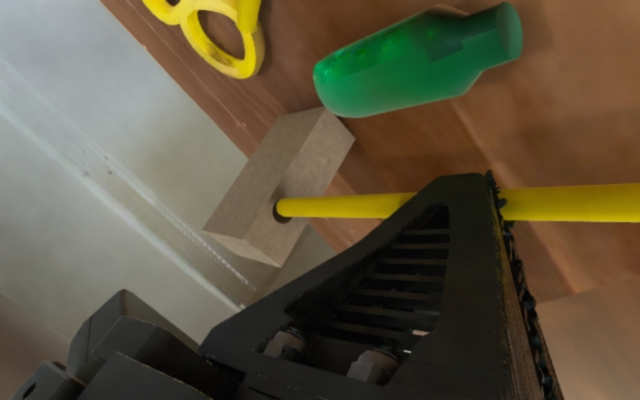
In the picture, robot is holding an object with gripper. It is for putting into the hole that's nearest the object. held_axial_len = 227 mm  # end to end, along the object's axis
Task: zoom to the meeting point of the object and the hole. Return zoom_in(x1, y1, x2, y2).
zoom_in(230, 150, 330, 250)
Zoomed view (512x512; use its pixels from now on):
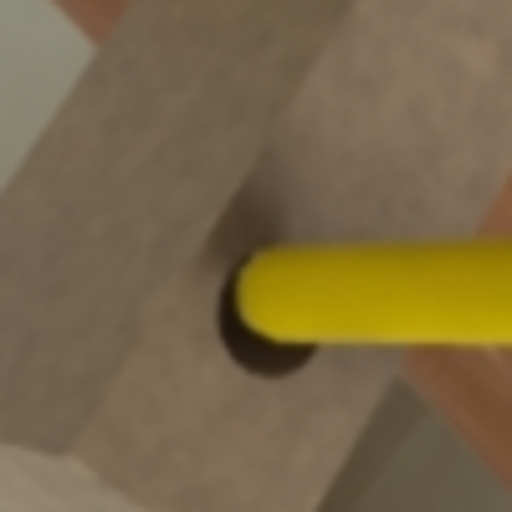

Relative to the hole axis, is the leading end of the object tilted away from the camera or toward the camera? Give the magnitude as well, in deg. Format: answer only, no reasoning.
Toward, 3 deg

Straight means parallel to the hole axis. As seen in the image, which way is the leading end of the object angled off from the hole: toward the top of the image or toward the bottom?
bottom

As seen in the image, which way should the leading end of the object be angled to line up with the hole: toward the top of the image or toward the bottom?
top

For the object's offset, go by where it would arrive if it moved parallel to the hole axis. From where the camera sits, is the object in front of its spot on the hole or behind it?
in front

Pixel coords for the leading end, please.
[263, 293]

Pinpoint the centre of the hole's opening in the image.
[272, 313]

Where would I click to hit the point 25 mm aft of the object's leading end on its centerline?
[457, 293]

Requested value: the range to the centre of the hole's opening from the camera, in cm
18.1 cm

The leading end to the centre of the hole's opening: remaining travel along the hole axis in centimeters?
0.1 cm

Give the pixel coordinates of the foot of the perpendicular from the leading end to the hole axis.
[281, 314]

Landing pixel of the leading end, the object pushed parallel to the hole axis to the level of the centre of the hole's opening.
[254, 292]

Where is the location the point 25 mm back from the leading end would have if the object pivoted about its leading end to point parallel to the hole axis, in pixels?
[445, 308]
